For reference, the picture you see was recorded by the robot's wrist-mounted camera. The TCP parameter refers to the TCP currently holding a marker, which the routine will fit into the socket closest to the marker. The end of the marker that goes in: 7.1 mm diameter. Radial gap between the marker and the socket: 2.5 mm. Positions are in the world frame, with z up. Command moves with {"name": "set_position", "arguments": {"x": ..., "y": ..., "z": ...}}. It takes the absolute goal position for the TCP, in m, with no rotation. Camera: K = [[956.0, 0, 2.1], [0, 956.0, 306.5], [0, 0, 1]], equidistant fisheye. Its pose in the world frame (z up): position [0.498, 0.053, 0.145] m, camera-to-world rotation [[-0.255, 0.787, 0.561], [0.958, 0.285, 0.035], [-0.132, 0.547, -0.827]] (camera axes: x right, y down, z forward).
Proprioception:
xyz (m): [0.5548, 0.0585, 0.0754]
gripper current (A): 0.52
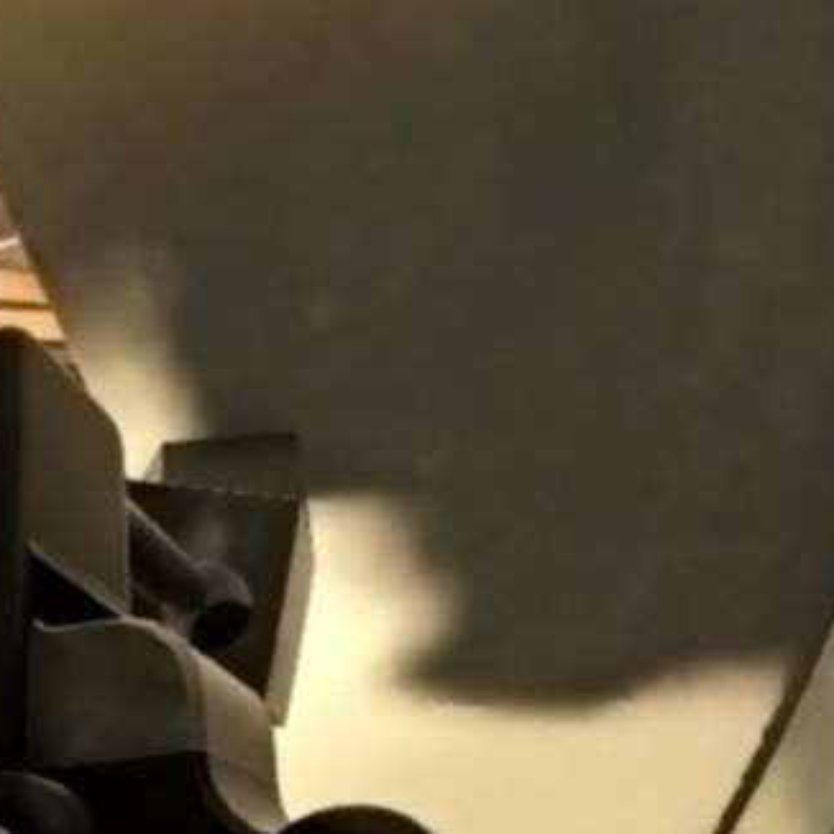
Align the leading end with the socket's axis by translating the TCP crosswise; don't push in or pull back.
{"name": "set_position", "arguments": {"x": 0.5546, "y": 0.0583, "z": 0.0749}}
